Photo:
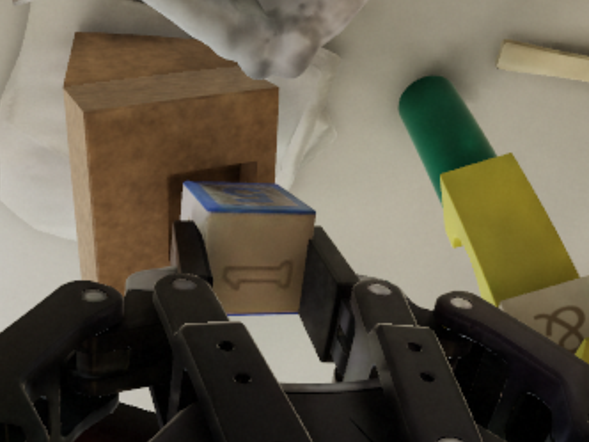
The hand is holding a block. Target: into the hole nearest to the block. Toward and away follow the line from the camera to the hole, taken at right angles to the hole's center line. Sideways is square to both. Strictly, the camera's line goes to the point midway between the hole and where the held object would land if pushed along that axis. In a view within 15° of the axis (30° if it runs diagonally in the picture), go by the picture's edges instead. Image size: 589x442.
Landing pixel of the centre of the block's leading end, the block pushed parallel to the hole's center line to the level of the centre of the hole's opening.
(207, 208)
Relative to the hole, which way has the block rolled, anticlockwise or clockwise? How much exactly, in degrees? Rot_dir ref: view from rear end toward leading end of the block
Clockwise, 8°
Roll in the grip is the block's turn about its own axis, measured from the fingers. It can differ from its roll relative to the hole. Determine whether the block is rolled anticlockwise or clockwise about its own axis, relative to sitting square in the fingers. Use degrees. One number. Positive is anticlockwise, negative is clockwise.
-1
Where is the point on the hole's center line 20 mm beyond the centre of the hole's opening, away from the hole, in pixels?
(239, 240)
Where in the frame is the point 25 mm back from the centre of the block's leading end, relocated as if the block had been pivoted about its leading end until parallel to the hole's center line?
(264, 270)
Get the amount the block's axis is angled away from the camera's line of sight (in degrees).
24°
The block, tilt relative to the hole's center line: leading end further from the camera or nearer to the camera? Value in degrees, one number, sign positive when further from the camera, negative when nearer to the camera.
+14
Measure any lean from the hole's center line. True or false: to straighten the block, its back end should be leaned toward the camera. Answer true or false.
false
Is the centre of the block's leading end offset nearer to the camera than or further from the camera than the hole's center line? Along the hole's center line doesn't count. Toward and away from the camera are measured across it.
Nearer
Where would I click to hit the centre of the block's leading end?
(226, 229)
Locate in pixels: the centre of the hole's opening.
(213, 211)
